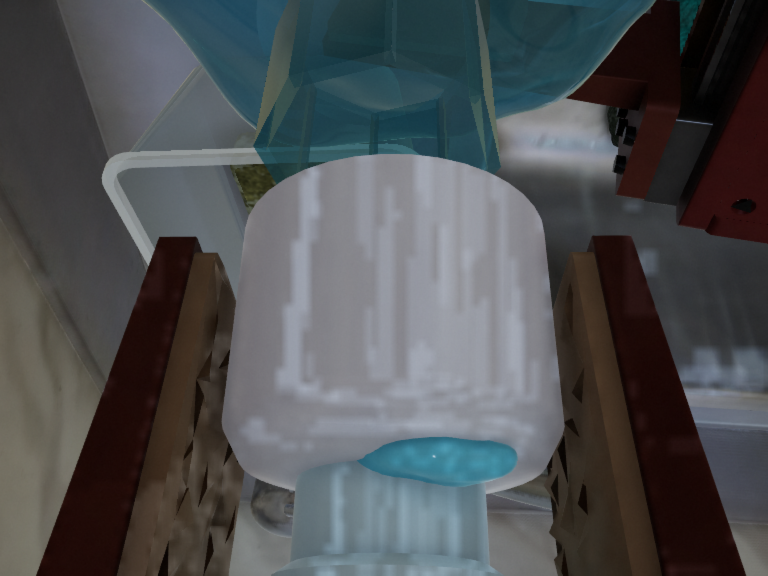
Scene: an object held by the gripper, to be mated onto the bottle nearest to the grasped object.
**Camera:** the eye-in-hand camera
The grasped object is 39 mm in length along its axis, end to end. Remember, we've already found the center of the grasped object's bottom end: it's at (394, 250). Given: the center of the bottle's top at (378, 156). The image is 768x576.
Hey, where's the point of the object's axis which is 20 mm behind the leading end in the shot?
(392, 436)

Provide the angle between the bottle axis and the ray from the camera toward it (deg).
44

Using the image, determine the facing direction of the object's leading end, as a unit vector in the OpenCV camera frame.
[0.01, -0.88, 0.48]

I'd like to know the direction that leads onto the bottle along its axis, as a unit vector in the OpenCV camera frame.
[0.02, -0.81, 0.58]

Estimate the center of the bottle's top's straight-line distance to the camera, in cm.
7.2 cm

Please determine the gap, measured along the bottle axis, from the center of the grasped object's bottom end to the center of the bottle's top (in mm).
7.1

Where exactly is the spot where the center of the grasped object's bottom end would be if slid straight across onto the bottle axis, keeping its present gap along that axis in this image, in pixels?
(376, 208)

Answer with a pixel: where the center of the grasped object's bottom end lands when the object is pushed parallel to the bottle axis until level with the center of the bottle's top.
(394, 199)

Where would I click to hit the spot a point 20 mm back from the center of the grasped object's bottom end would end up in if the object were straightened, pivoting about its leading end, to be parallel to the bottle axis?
(390, 426)

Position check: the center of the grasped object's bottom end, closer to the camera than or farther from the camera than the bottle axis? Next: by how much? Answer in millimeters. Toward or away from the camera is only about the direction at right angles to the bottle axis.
6.5 mm farther

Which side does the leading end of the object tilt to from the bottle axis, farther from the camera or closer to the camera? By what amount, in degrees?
7° closer

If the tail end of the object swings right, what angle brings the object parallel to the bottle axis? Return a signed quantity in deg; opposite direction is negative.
-1

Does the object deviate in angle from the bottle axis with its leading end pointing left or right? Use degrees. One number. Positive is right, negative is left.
-1

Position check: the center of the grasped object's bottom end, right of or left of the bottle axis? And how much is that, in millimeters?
1.9 mm right
